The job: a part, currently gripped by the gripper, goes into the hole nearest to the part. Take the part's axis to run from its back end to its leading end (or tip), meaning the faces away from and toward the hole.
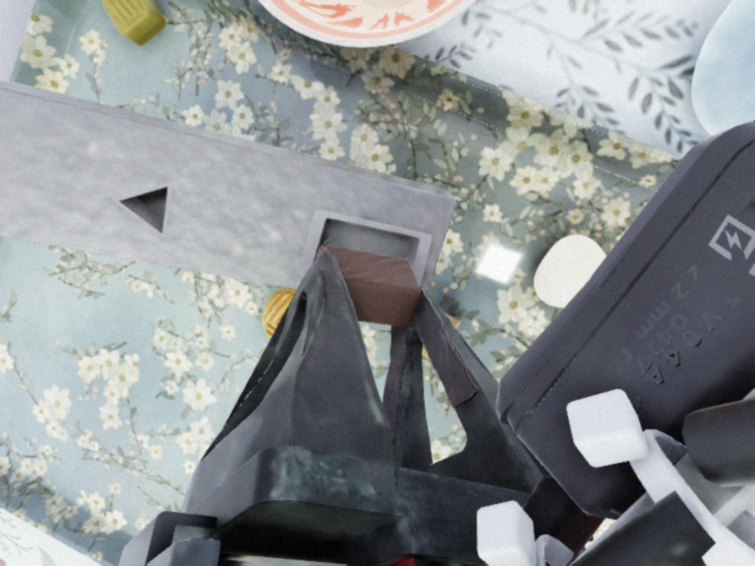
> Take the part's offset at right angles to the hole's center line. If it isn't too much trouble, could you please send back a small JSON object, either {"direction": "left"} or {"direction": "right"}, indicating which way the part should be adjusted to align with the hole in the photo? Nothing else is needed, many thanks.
{"direction": "right"}
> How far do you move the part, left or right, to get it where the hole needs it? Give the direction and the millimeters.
4.8 mm right
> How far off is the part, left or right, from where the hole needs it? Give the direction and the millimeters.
4.8 mm left
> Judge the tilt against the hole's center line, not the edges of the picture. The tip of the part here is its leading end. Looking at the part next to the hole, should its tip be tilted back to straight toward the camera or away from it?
Its tip should be tilted back away from the camera.
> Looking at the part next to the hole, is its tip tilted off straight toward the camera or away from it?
Its tip is tilted off toward the camera.
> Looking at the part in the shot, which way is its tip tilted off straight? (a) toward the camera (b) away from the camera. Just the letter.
a
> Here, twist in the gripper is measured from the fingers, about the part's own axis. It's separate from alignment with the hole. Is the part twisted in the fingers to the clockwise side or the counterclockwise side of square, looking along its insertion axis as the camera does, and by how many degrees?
the counterclockwise side, 14 degrees
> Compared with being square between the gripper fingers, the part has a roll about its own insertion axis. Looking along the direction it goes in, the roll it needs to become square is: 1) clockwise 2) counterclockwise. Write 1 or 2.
1
